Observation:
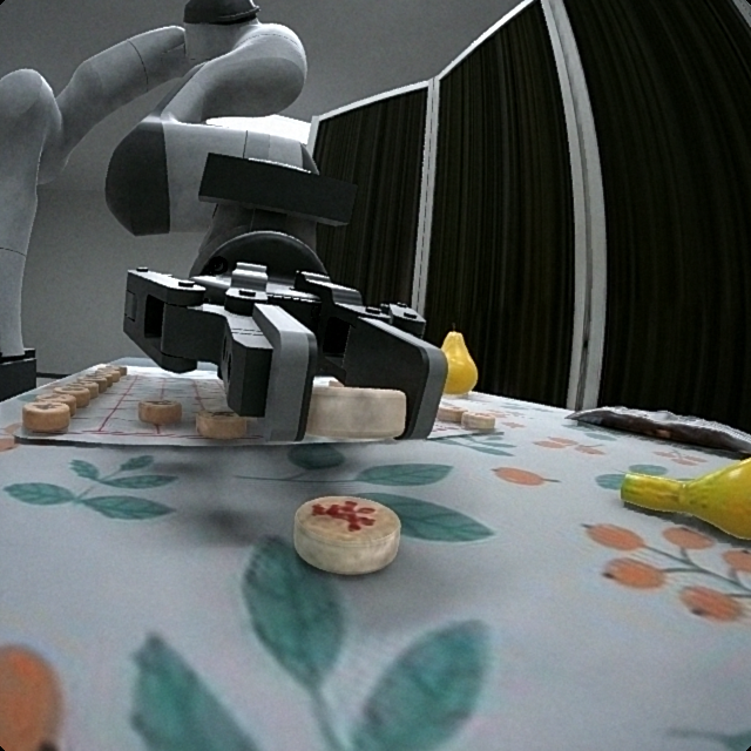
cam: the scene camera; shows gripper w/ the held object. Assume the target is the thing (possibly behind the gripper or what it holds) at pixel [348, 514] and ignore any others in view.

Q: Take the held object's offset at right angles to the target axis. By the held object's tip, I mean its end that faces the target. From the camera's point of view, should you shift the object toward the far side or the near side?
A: The far side

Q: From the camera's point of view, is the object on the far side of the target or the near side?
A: The near side

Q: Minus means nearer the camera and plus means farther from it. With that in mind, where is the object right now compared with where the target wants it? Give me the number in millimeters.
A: -1.1 mm

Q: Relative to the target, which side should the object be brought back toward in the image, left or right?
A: Right

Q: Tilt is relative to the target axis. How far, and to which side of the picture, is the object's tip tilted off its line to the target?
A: 2.8° to the right

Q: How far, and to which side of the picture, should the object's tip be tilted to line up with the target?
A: 2.8° to the left

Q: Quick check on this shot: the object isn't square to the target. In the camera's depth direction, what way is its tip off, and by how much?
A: Toward the camera, 6.7°
